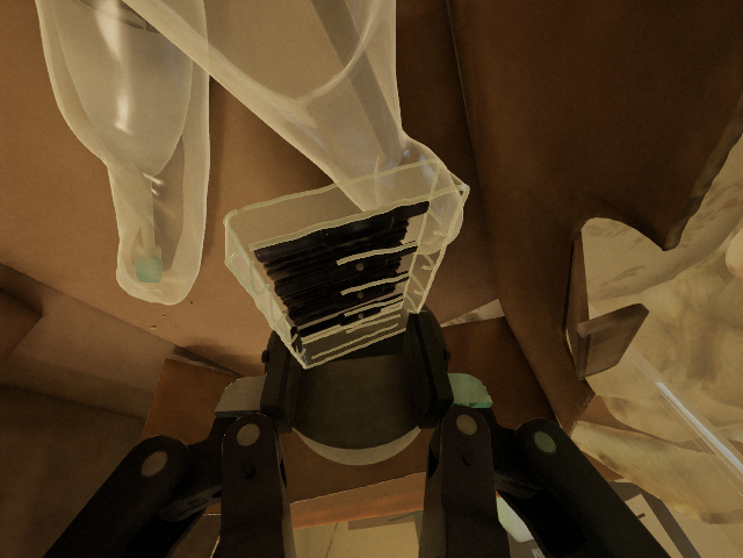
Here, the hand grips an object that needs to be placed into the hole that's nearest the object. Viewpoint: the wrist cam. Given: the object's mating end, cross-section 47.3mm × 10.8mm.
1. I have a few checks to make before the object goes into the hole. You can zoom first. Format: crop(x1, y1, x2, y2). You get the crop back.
crop(210, 50, 580, 420)
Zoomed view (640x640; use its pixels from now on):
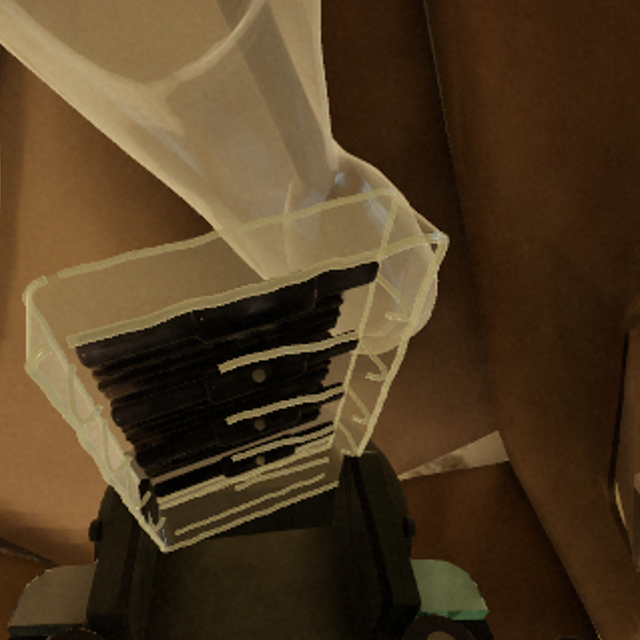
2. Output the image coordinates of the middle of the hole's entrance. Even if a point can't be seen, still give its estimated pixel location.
(254, 511)
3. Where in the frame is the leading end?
(254, 497)
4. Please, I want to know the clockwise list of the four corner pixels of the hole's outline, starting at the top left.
(156, 499), (343, 480), (353, 523), (154, 545)
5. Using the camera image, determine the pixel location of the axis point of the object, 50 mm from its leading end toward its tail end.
(247, 386)
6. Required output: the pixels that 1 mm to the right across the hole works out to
4.0
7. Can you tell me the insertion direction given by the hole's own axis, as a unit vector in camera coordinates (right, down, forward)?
[0.00, 0.64, 0.77]
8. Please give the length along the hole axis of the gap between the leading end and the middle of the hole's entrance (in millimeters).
7.4 mm
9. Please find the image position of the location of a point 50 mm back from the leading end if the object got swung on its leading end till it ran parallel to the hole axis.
(243, 344)
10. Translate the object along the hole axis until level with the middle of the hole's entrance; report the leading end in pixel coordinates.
(255, 511)
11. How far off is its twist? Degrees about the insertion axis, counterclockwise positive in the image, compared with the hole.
+16
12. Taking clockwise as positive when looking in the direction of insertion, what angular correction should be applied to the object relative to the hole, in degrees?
16°
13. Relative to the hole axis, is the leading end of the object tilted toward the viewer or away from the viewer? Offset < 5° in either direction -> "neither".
away
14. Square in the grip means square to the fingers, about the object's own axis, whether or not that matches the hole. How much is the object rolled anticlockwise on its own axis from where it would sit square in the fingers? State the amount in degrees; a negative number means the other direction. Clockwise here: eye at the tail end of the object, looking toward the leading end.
+20
